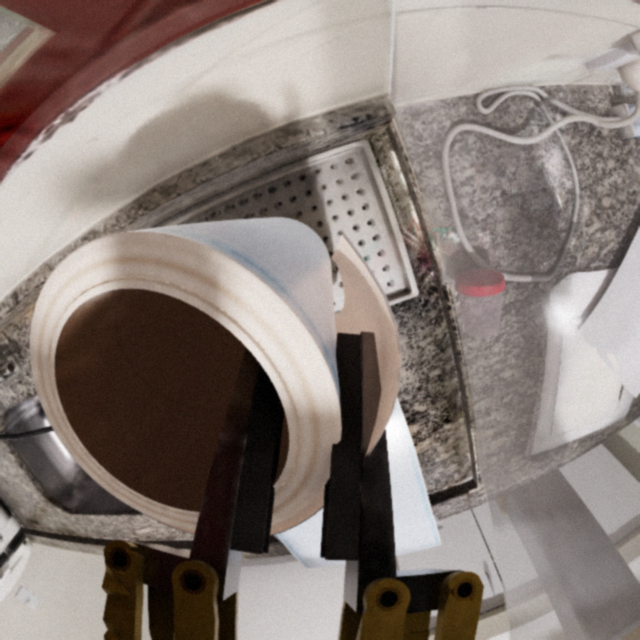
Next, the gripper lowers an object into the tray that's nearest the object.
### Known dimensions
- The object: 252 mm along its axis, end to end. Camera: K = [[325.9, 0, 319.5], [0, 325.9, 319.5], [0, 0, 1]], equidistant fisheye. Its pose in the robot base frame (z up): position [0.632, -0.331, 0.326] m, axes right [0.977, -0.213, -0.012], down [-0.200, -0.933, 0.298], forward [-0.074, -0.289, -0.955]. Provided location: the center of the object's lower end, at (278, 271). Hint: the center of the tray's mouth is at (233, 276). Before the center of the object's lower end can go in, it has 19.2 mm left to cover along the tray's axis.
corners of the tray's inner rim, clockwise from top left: (92, 268), (361, 144), (411, 293), (146, 384)
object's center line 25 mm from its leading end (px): (274, 276)
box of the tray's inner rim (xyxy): [92, 144, 411, 384]
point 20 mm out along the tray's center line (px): (227, 280)
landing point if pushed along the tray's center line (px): (280, 268)

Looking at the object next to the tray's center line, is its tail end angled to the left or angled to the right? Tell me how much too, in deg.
1 degree left

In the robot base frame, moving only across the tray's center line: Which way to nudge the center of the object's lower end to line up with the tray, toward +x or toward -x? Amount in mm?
52.5 mm -x

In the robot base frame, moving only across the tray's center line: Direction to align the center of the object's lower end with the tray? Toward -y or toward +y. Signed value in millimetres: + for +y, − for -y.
+3.9

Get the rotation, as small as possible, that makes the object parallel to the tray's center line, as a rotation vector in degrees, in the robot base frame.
[0, 1, 0]

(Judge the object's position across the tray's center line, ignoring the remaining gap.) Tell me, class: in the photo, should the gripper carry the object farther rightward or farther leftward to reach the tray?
It should carry it farther leftward.

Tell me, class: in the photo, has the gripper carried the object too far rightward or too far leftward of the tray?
It has carried it too far rightward.

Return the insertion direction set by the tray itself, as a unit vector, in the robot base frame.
[0.00, 0.00, -1.00]

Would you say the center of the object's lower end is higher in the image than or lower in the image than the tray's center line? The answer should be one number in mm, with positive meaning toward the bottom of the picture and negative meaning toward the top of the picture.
-7.4

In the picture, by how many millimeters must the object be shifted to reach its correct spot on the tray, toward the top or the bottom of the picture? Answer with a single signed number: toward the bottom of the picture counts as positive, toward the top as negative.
+7.4 mm

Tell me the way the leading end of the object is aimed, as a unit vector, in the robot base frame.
[0.01, 0.00, -1.00]
